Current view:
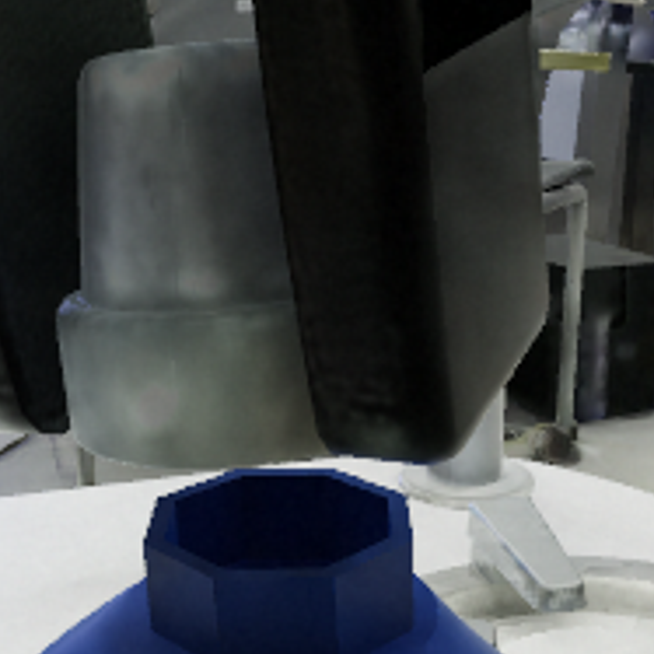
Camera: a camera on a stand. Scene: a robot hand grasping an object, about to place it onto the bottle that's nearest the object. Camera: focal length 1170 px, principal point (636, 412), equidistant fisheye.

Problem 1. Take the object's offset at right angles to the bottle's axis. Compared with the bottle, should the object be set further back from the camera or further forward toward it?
Further back

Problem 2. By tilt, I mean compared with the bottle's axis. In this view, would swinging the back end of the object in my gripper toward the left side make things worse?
Yes

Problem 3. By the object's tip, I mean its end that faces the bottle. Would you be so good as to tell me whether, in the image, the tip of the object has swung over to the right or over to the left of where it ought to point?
It has swung 5° over to the right.

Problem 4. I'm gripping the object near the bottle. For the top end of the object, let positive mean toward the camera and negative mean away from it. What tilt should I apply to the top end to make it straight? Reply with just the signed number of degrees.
3

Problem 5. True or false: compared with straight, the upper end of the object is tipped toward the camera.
False

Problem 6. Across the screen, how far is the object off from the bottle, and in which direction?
1.3 mm to the left

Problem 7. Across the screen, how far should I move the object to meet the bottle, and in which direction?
1.3 mm to the right
